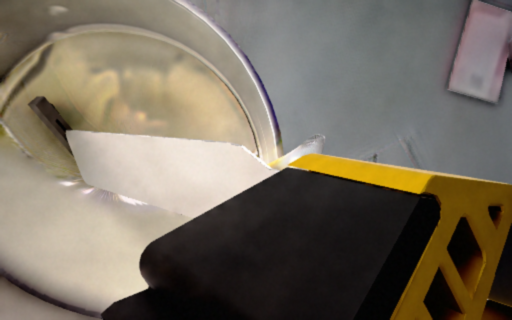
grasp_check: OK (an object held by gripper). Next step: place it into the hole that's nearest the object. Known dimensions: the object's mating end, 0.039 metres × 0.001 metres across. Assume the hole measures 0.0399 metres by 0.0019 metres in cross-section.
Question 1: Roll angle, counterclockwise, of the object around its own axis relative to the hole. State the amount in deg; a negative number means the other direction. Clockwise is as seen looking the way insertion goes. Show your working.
Across its leading end, its midline runs from (65, 133) to (83, 178)
Matched to the hole, that would run from (58, 138) to (90, 174)
So it's rolled about 20° clockwise
So: -20

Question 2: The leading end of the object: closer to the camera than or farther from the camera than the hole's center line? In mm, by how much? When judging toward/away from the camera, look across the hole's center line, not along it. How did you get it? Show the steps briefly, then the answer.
Leading end at (74, 156), hole at (75, 142)
Gap along the axis ≈ 4.2 mm
Pushed straight in, it lands at (72, 156)
Its miss has a component of 0.8 px closer to the camera
Scale that way ≈ 1.45 px/mm
Offset = 0.8 / 1.45 = 0.6 mm
So: 0.6 mm closer

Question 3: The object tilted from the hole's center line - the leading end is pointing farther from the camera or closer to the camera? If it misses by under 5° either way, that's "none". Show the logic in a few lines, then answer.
If it were straight, the object would be seen about 20° from end-on
It's seen about 17° from end-on
Its tail end leans 20 - 17 = 3° closer to the camera, so its leading end points farther from the camera
So: none

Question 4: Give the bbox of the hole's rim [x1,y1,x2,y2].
[55, 118, 95, 164]

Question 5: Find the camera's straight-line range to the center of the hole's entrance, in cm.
41.5 cm

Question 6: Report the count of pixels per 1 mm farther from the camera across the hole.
1.4

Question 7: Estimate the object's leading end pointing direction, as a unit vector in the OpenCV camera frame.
[-0.55, -0.07, 0.83]

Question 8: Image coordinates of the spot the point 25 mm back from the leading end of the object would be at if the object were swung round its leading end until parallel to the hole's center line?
(88, 159)
